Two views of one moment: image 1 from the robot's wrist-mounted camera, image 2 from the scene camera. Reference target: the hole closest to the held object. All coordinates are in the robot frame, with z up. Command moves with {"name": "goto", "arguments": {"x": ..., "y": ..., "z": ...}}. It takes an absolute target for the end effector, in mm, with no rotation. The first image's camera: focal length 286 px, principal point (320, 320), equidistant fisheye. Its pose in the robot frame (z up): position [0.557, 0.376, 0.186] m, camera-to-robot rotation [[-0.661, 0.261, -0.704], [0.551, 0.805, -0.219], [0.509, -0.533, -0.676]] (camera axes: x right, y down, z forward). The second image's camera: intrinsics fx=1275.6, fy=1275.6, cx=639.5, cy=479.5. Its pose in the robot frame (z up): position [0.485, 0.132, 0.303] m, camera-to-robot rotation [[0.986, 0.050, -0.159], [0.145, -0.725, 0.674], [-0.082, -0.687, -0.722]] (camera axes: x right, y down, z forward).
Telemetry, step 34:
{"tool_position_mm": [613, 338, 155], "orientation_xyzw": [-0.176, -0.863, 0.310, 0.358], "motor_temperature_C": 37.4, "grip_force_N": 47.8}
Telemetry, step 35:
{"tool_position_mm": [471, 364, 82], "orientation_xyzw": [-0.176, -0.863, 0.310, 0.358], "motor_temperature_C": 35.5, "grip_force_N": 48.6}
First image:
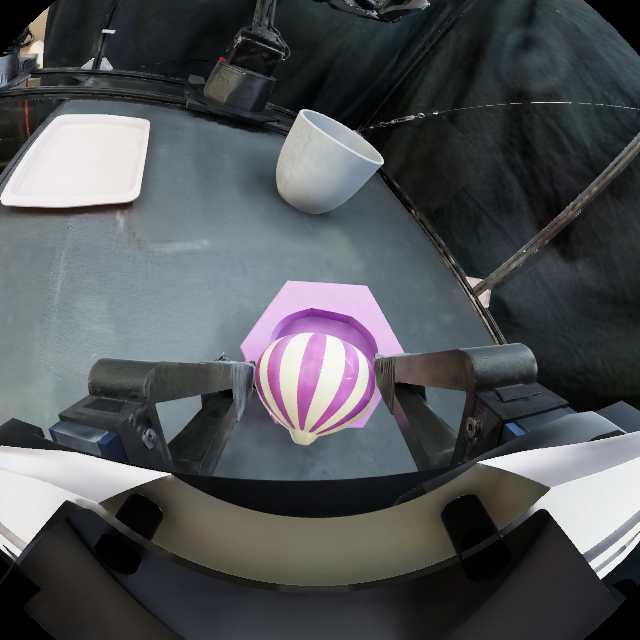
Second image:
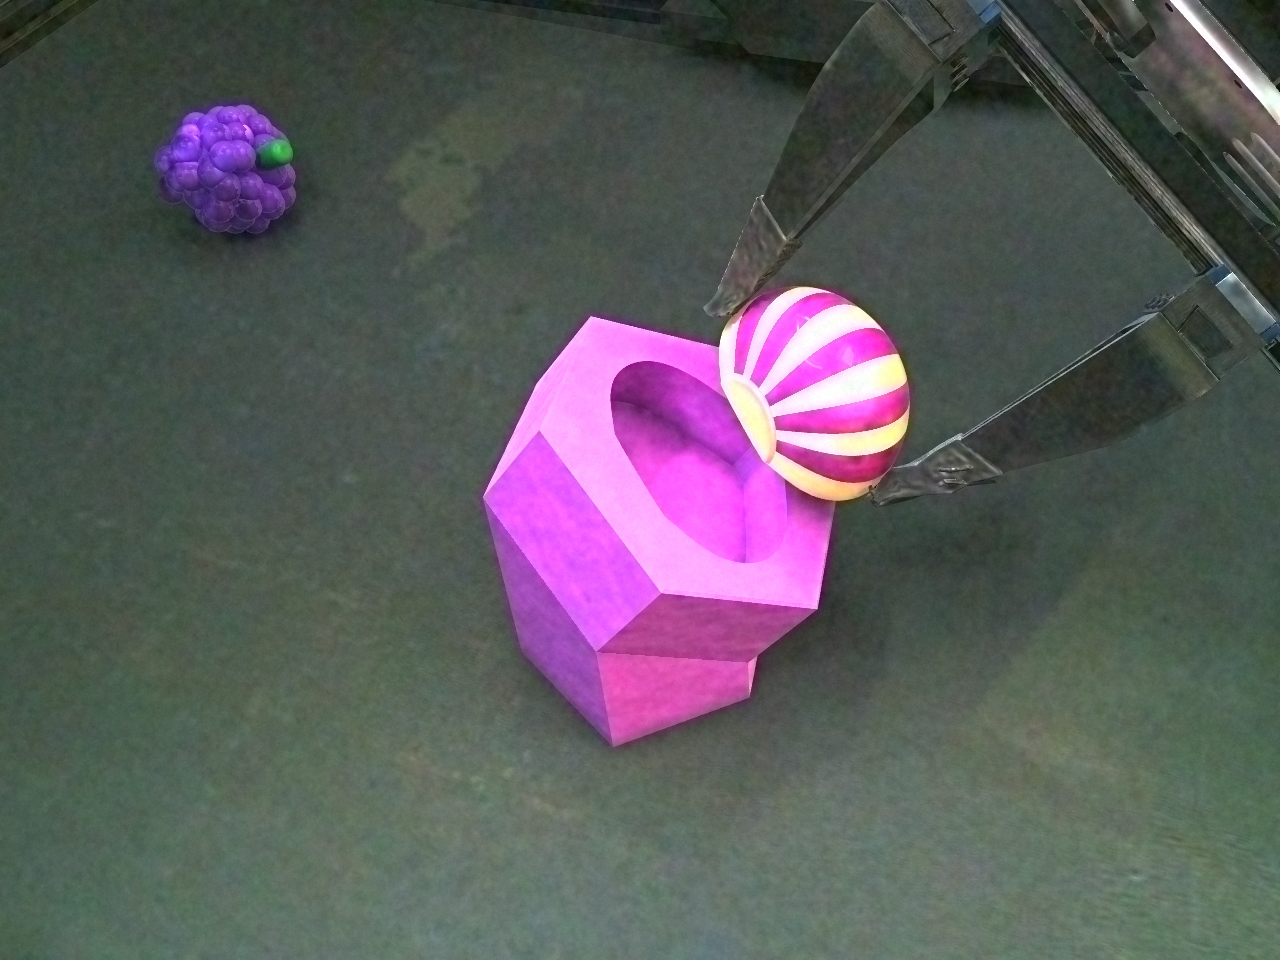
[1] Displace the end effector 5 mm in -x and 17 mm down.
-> {"name": "goto", "arguments": {"x": 466, "y": 364, "z": 65}}
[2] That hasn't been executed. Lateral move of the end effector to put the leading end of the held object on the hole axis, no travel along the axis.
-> {"name": "goto", "arguments": {"x": 459, "y": 351, "z": 91}}
